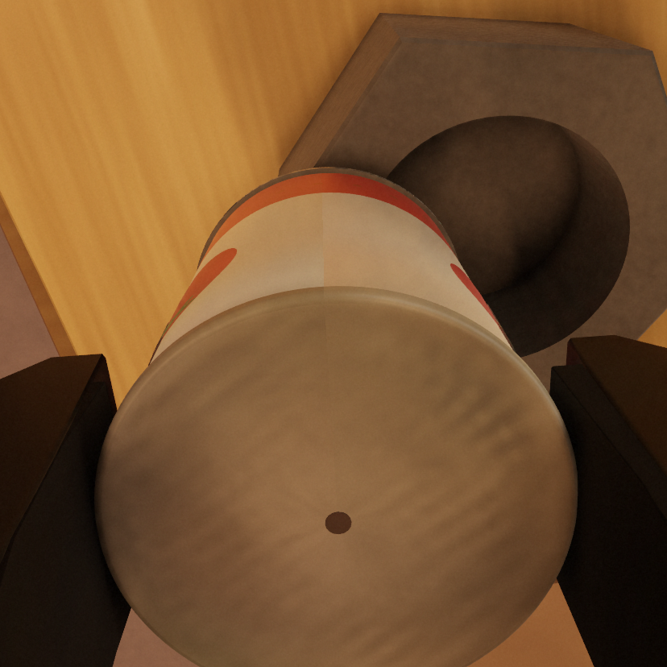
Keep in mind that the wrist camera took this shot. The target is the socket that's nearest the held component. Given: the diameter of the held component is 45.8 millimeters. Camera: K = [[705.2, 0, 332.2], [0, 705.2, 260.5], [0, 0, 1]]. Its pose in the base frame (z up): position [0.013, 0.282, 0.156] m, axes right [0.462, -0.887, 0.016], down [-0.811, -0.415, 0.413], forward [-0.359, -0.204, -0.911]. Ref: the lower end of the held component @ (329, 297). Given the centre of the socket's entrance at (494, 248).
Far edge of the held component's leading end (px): (365, 409)
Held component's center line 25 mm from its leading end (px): (331, 362)
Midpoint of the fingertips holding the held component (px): (334, 438)
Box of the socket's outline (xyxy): [361, 116, 629, 362]
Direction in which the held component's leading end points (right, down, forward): [-0.02, -0.31, 0.95]
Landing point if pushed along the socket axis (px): (328, 282)
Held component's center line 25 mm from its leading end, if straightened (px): (331, 379)

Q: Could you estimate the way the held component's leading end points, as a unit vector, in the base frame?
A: [-0.10, -0.05, -0.99]

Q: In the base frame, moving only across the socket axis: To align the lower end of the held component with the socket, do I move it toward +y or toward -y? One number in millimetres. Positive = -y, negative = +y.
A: 23.2

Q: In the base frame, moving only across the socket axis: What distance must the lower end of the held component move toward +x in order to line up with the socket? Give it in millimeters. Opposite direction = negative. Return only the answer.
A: 19.3

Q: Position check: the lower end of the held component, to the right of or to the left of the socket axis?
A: Left

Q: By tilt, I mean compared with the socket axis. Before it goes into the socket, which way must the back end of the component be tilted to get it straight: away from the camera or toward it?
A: The back end must be tilted 6° away from the camera.

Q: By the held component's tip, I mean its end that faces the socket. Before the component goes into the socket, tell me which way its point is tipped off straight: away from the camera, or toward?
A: Away

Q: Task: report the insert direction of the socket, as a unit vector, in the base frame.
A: [0.00, 0.00, -1.00]
